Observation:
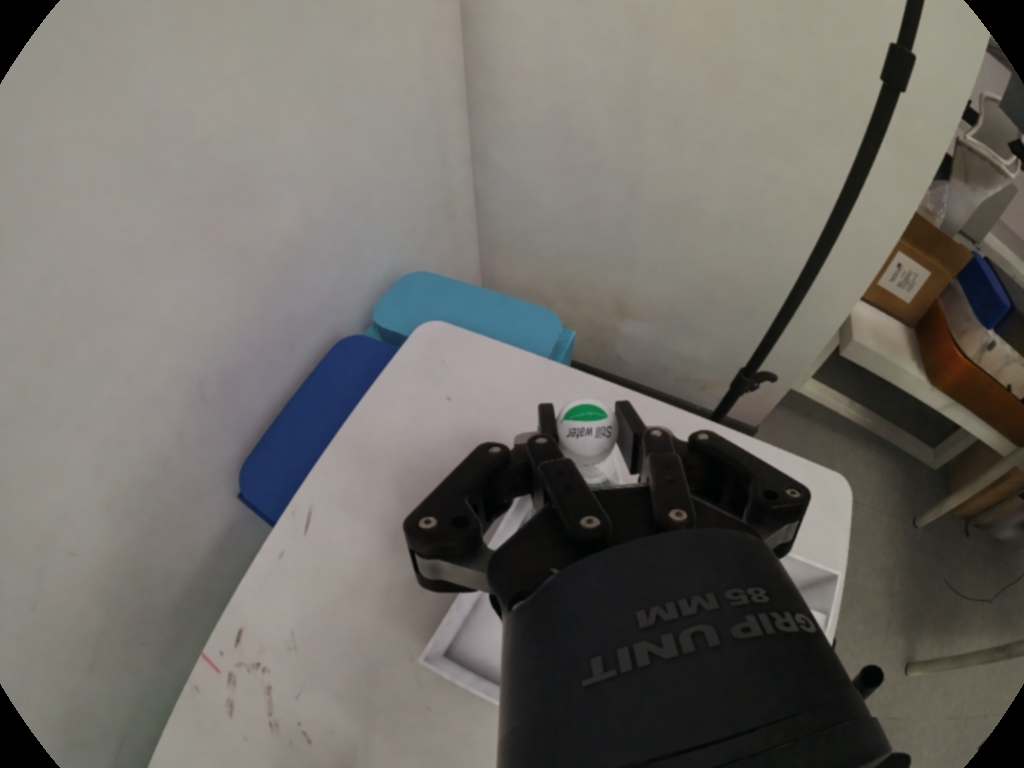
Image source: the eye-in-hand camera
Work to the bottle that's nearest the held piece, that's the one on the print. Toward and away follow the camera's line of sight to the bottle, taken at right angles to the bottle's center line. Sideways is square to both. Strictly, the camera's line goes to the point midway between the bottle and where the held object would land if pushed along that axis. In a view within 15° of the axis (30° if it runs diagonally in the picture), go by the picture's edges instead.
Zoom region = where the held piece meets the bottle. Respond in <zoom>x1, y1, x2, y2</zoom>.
<zoom>520, 350, 650, 480</zoom>
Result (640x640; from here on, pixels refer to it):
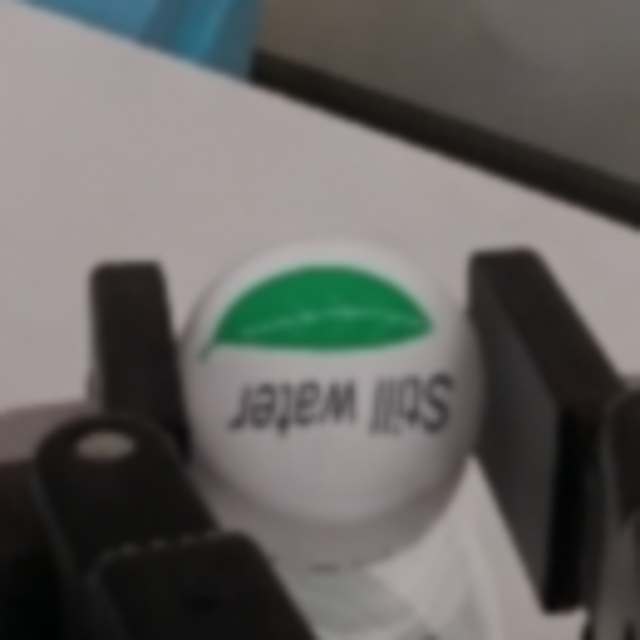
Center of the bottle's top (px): (368, 463)
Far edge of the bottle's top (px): (400, 365)
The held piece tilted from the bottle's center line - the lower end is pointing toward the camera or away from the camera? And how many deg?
Away, 6°
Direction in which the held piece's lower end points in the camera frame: [0.06, 0.48, 0.88]
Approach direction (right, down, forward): [0.01, 0.56, 0.83]
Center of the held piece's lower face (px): (316, 429)
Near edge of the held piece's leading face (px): (267, 568)
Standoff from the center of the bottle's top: 0.0042 m
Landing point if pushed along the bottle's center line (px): (310, 447)
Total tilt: 6°
